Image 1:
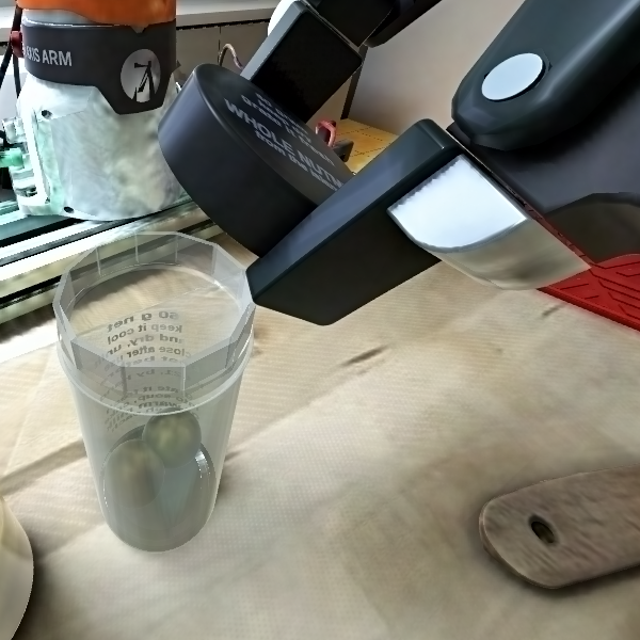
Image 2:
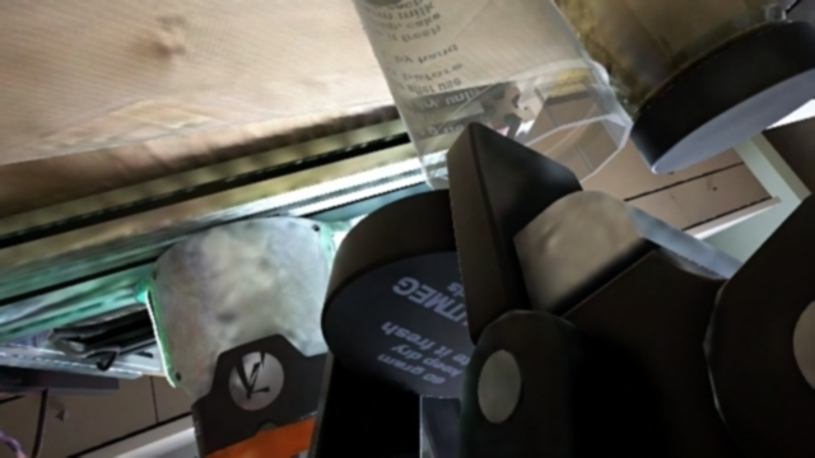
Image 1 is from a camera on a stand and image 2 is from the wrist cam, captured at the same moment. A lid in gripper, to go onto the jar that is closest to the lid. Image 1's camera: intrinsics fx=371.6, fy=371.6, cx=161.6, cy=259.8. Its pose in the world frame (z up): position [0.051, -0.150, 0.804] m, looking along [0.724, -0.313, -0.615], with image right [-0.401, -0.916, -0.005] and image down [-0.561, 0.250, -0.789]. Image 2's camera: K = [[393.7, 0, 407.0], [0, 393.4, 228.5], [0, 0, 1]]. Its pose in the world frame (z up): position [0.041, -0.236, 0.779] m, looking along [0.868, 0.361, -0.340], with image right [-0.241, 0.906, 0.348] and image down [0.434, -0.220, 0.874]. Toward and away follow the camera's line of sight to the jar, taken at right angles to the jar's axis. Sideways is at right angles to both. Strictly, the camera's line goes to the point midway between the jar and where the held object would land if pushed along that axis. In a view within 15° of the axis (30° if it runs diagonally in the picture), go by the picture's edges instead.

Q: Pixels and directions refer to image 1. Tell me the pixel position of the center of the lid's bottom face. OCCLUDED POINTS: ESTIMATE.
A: (249, 186)

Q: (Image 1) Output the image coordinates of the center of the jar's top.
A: (154, 285)

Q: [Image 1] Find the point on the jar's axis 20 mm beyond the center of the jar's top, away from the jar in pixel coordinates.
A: (153, 207)

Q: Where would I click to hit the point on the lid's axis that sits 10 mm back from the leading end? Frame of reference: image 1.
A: (281, 153)

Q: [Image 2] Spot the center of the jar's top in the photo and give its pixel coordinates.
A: (536, 180)

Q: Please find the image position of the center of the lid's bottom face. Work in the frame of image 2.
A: (456, 283)

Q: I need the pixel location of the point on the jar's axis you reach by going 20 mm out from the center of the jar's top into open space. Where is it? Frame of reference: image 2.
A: (578, 257)

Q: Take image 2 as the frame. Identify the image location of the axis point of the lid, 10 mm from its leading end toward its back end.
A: (458, 325)

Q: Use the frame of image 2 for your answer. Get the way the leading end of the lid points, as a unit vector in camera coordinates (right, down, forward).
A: [0.04, -0.69, 0.72]

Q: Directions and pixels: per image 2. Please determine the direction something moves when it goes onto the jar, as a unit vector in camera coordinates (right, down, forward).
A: [-0.35, -0.87, 0.34]

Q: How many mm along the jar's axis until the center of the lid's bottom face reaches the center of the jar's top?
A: 16.1 mm

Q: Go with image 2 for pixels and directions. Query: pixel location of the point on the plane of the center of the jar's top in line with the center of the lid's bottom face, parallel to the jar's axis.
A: (427, 215)

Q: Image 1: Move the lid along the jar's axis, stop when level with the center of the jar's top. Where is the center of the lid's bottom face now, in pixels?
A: (241, 244)

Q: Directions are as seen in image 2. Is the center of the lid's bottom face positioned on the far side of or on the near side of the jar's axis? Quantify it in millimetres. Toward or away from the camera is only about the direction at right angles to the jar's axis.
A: Near side, 10.5 mm

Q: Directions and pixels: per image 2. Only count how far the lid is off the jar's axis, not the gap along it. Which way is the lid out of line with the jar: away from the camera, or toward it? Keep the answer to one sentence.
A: It is out of line toward the camera.

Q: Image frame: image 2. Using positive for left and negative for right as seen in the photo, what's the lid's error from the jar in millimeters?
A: +25.0 mm

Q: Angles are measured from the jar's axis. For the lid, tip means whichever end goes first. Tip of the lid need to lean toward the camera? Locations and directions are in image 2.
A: Yes

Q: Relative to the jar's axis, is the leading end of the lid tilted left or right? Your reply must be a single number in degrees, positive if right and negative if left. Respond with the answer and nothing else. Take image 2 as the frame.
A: 11

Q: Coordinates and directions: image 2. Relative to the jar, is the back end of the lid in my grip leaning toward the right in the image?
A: No

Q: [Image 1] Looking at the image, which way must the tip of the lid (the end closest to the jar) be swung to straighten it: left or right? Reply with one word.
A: right

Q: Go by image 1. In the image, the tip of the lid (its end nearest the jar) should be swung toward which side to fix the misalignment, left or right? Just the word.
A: right
